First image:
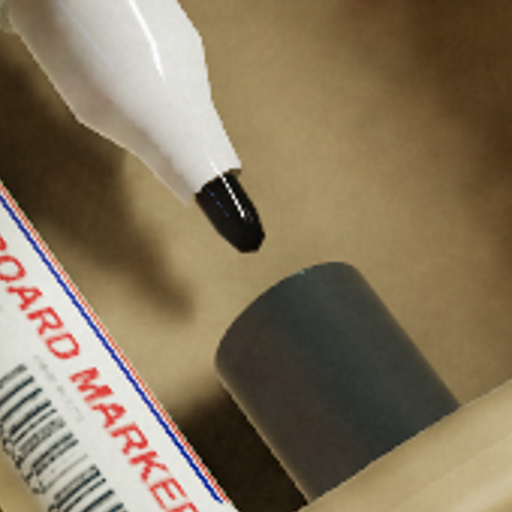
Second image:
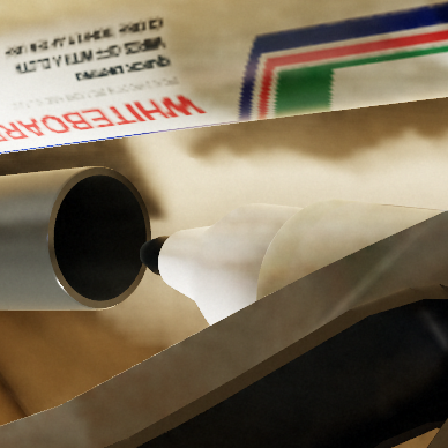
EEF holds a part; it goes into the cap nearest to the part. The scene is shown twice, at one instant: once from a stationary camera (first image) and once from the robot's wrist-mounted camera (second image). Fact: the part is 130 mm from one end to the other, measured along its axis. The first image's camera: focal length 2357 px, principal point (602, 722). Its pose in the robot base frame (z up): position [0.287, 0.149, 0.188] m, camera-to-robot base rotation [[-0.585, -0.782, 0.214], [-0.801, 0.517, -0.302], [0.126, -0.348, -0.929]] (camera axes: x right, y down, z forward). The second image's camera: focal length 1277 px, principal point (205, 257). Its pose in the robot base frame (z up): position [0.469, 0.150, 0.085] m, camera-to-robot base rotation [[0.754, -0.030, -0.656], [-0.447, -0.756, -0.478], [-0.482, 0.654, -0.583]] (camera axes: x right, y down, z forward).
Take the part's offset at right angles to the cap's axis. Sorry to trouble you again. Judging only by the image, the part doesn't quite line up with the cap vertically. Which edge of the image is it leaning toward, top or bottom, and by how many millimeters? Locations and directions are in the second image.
Bottom, 2 mm
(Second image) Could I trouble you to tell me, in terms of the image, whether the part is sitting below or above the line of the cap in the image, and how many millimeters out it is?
Below, 2 mm
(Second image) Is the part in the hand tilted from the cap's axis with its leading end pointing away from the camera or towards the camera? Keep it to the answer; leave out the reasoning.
away
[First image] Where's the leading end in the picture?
(258, 251)
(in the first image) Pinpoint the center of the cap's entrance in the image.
(287, 323)
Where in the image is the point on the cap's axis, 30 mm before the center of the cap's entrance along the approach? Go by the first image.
(97, 68)
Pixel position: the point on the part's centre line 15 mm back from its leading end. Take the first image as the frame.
(157, 104)
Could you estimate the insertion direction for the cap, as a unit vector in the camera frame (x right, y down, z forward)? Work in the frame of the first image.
[0.58, 0.78, -0.21]
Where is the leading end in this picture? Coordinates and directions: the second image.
(146, 252)
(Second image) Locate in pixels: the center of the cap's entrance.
(101, 237)
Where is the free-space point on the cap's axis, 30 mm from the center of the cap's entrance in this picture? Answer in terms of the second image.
(334, 224)
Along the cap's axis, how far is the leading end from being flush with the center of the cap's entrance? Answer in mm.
7 mm
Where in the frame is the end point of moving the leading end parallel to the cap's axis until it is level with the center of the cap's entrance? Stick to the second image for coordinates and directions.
(101, 254)
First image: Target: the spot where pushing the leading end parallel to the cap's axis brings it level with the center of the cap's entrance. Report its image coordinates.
(301, 309)
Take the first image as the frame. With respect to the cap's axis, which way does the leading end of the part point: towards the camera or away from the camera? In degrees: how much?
14.7 degrees away
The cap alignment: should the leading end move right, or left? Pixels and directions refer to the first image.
left
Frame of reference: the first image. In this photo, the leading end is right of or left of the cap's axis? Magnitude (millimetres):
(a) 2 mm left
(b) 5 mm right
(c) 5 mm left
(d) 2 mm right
d
